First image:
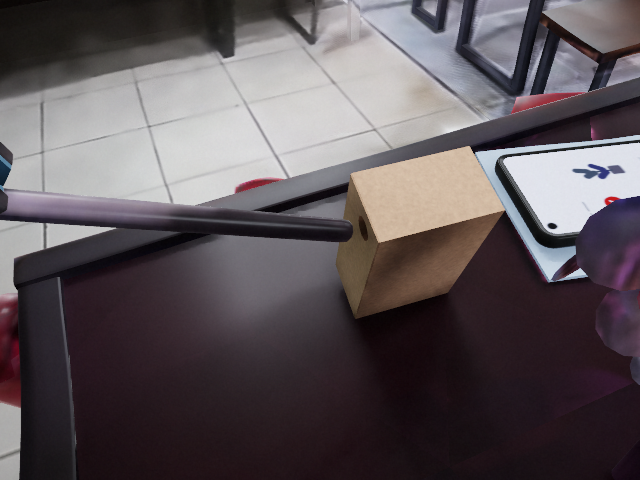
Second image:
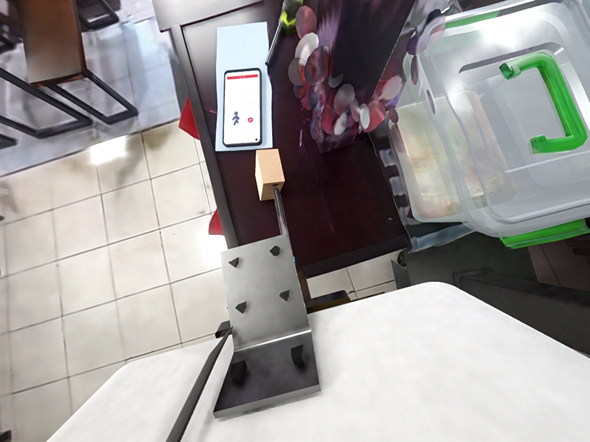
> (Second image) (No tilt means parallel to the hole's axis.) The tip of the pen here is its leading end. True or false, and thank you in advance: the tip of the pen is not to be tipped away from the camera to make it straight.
True
